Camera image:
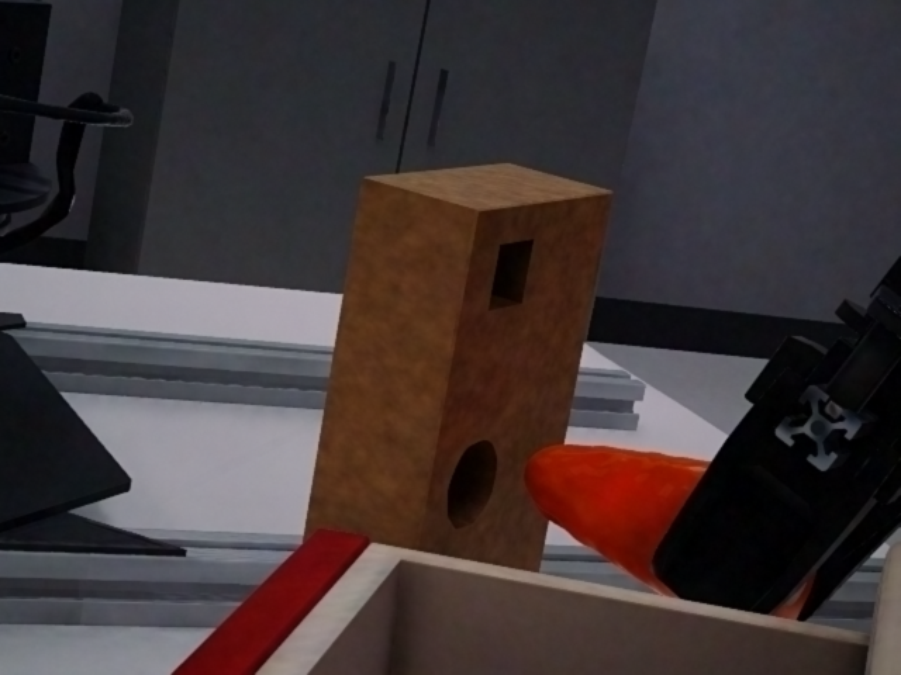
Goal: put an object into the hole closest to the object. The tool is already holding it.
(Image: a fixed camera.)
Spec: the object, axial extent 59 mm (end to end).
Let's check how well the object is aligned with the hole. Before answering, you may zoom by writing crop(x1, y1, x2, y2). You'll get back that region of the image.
crop(340, 320, 670, 650)
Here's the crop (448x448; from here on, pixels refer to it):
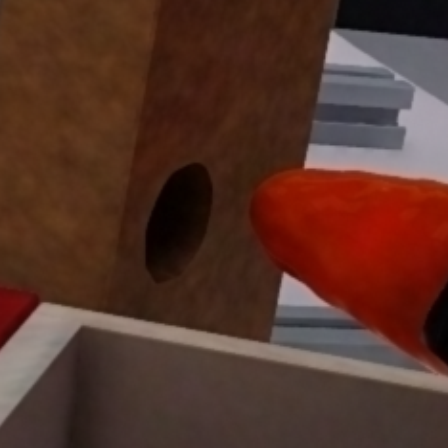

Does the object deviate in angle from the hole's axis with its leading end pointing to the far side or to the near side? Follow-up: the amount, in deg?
Near side, 1°

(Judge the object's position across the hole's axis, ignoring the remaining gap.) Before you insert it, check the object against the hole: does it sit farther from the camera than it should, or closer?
Farther

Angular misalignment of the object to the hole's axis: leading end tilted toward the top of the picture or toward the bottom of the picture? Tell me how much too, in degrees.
Up, 1°

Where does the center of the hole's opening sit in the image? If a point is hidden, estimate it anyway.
[179, 221]

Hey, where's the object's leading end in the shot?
[255, 200]

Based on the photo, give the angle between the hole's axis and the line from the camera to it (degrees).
63°

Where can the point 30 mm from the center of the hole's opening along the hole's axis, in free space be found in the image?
[357, 286]

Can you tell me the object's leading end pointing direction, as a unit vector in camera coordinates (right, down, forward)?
[-0.84, -0.29, 0.46]

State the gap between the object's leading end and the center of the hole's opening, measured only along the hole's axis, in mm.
8.1 mm

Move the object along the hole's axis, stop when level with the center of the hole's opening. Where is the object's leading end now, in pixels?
[208, 183]

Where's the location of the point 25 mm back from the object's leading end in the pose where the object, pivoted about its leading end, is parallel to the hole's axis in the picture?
[404, 253]
